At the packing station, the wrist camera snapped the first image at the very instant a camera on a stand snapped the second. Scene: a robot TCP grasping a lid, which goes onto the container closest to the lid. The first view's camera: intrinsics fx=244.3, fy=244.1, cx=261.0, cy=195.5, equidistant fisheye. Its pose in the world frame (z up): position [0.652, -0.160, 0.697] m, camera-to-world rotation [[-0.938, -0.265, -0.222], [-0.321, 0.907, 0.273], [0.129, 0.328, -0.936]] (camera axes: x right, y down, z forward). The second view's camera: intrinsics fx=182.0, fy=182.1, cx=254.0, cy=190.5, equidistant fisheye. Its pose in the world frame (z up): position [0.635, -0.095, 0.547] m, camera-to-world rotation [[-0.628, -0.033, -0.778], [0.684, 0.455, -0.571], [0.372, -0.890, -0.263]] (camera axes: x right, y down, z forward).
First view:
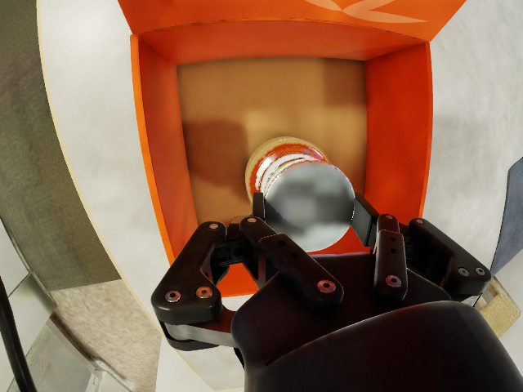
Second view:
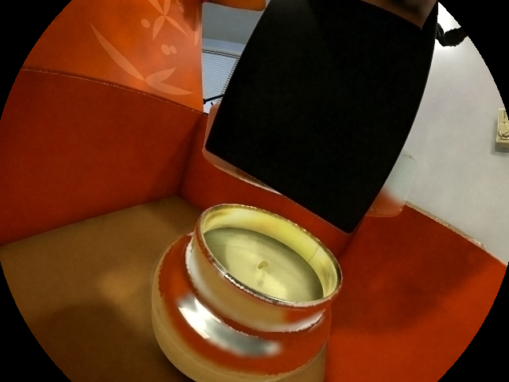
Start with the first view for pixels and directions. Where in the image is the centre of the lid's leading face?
(307, 203)
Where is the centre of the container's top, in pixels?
(299, 193)
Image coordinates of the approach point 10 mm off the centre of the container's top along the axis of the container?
(303, 197)
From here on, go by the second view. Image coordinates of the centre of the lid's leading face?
(305, 169)
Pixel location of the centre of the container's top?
(276, 241)
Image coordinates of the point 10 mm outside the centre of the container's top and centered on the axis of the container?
(288, 219)
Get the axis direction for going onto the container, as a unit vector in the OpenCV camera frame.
[-0.37, 0.89, 0.26]
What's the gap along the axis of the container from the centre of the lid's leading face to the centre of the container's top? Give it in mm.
28.1 mm
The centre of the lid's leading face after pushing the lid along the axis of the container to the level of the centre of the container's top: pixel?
(270, 241)
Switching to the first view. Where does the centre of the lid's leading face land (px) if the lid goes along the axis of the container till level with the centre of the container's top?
(297, 191)
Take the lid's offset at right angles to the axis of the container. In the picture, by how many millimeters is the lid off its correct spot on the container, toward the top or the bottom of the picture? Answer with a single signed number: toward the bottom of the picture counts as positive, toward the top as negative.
-1.8 mm
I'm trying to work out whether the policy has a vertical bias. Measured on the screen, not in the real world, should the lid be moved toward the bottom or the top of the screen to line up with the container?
Bottom
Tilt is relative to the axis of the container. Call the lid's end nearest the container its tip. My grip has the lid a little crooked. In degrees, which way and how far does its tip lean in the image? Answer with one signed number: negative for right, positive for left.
-8°
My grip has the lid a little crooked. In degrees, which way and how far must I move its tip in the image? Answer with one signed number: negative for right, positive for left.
8°
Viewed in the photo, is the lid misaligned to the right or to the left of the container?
Left
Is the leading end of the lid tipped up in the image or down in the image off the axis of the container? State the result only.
Down
